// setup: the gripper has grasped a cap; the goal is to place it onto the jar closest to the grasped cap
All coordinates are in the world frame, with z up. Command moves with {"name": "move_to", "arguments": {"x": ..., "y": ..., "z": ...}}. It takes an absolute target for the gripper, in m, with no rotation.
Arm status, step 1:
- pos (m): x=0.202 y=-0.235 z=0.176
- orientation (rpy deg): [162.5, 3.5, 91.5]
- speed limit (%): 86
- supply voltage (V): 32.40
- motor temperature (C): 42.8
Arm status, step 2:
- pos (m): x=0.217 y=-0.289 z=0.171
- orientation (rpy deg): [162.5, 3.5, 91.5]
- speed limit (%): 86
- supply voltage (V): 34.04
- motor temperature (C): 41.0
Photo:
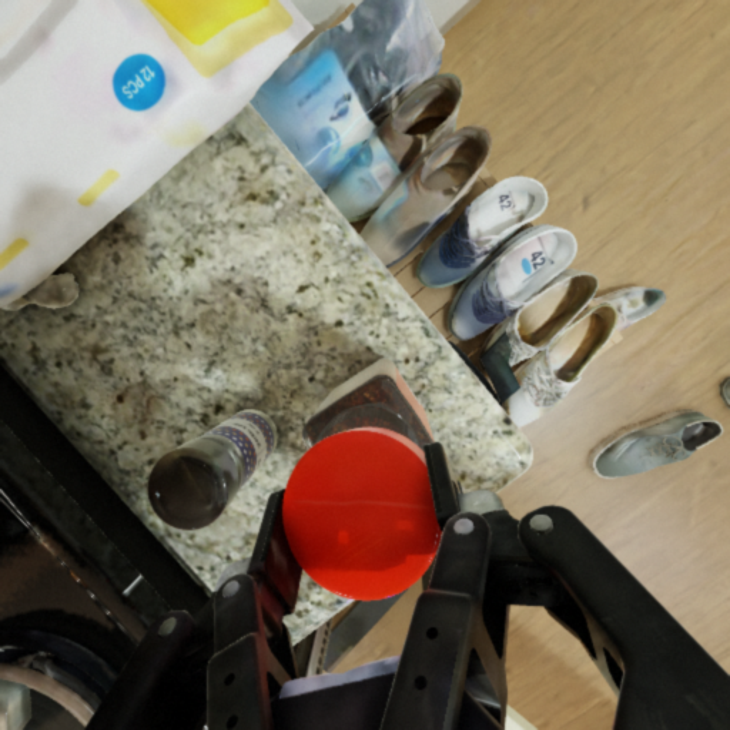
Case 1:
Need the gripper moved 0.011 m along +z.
{"name": "move_to", "arguments": {"x": 0.217, "y": -0.289, "z": 0.182}}

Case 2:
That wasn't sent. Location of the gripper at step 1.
x=0.202 y=-0.235 z=0.176
